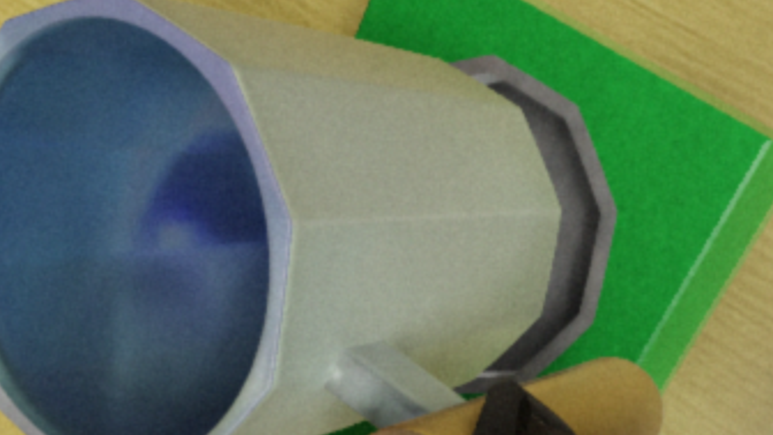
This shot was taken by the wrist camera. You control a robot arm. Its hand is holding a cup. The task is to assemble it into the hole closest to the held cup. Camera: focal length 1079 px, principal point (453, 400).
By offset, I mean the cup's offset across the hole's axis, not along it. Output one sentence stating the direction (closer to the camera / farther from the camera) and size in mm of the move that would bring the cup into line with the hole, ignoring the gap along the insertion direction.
Move it 11 mm farther from the camera.
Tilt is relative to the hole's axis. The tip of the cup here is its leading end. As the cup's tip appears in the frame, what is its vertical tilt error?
Tip tilted up
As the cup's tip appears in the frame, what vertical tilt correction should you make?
Tip tilted down
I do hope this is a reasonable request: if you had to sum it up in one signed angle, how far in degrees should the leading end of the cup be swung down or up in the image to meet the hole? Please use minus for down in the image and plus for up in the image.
-2°
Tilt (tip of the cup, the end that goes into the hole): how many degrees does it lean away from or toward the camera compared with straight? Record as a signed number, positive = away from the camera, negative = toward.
4°
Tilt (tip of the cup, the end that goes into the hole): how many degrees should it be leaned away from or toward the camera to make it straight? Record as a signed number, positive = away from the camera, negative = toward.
-4°
